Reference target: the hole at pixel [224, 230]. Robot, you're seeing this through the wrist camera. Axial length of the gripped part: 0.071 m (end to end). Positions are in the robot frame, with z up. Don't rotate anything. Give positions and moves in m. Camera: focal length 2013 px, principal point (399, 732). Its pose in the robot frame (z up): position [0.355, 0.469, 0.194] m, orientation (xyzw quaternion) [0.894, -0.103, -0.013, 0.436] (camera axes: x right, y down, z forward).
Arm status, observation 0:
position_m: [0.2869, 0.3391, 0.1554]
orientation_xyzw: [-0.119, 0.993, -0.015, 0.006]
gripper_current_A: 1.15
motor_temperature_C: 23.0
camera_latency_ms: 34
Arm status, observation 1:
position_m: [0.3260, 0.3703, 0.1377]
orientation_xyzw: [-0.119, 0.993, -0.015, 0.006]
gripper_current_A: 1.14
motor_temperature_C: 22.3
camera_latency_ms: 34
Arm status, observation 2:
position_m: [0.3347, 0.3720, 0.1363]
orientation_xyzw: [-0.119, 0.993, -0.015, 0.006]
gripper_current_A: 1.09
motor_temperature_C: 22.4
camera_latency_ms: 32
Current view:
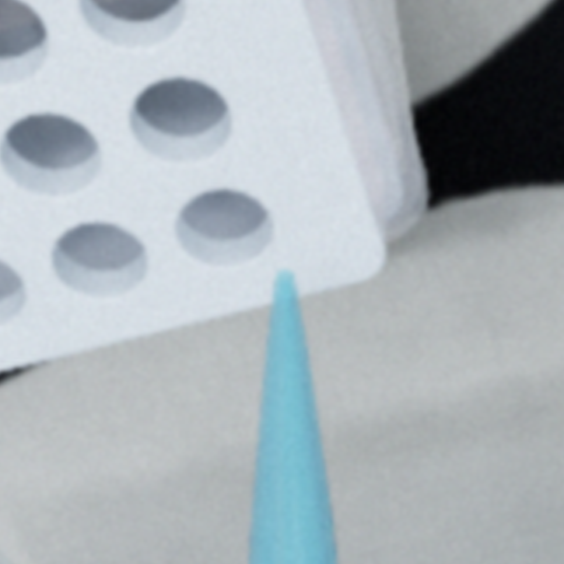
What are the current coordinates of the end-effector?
[0.3347, 0.3720, 0.1363]

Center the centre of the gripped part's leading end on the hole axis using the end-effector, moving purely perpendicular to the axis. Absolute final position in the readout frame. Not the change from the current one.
[0.3298, 0.3710, 0.1363]

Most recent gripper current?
1.09 A

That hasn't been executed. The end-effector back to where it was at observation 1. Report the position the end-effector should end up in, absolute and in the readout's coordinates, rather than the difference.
[0.3260, 0.3703, 0.1377]

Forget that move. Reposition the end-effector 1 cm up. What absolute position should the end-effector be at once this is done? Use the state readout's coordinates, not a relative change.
[0.3347, 0.3720, 0.1463]
